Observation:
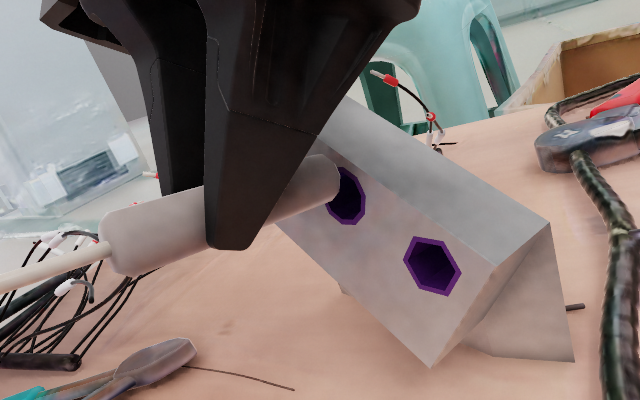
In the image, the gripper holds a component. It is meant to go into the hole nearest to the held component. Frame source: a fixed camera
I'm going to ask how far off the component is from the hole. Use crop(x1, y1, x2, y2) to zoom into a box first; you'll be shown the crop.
crop(180, 0, 470, 290)
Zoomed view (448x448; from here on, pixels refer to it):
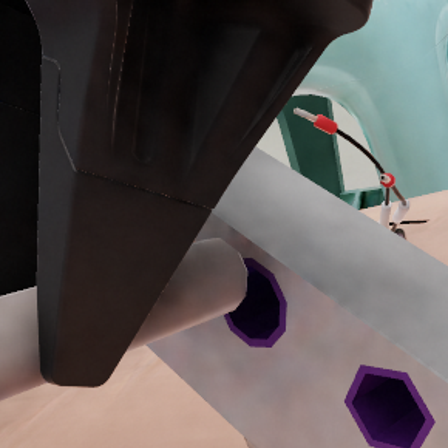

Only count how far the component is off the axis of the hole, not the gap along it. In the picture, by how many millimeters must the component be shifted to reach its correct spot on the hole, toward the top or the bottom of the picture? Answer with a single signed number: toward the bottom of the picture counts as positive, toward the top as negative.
+8.5 mm

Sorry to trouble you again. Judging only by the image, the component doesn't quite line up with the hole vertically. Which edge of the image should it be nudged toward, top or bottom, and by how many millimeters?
Bottom, 8.5 mm

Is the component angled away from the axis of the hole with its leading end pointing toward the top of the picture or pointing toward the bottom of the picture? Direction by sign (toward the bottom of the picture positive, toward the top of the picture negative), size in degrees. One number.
1

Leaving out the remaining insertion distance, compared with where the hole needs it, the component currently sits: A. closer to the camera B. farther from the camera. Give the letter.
A

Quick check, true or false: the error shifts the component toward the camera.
True

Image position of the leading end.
(227, 272)

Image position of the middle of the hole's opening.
(250, 303)

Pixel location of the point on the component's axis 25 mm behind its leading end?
(139, 301)

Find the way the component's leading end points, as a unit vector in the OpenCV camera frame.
[0.71, -0.27, 0.65]

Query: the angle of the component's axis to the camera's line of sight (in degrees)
47

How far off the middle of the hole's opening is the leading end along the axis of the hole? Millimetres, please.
5.9 mm

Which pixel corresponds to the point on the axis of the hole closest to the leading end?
(233, 310)

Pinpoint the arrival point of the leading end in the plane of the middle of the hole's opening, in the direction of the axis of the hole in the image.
(245, 265)

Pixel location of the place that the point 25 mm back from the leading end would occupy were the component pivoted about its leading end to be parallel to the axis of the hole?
(138, 304)
